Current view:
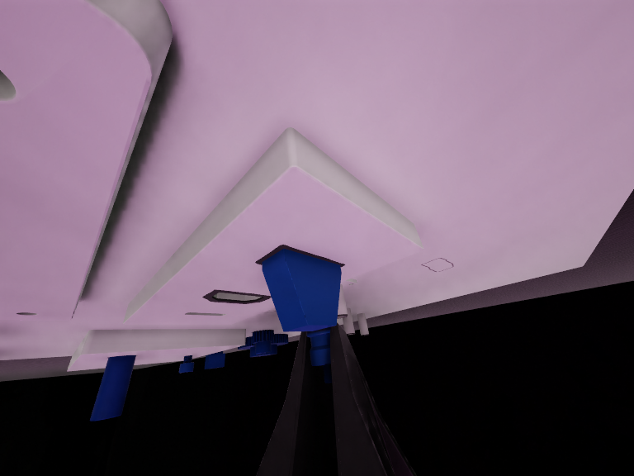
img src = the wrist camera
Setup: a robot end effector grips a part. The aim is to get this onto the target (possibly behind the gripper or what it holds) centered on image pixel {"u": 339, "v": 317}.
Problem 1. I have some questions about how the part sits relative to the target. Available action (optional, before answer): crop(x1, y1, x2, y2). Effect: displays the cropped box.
crop(280, 290, 390, 400)
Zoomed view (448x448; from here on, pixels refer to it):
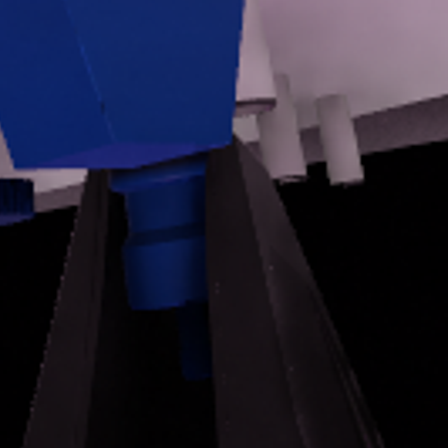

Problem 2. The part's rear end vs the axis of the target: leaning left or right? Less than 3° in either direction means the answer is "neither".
neither

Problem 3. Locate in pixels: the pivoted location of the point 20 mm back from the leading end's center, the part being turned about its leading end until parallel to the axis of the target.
(192, 360)

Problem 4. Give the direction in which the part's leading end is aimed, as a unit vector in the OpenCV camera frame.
[-0.15, -0.89, 0.43]

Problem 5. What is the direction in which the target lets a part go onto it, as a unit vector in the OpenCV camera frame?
[-0.12, -0.87, 0.48]

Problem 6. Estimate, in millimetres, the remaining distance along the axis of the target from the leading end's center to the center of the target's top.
3.0 mm

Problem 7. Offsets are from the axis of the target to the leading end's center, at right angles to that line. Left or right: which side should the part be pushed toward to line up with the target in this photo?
right

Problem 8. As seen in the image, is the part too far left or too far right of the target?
Too far left

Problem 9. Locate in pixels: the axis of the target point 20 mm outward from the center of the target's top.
(274, 313)

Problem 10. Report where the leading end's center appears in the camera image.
(166, 149)

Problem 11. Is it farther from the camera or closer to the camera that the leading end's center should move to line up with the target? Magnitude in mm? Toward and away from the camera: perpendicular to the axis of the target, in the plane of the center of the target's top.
Hard to tell from this view: somewhere between 4.0 mm closer and 7.0 mm farther. I'd look again from closer, or from another side.

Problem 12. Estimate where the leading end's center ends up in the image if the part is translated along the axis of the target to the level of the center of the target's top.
(163, 121)

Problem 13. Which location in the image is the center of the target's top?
(241, 111)

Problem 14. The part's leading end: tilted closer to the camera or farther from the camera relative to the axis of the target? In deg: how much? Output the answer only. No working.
Closer, 4°

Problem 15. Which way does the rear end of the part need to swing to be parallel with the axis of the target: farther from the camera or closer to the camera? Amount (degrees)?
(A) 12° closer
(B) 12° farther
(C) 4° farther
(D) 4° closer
D

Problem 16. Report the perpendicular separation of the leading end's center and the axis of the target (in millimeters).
9.1 mm
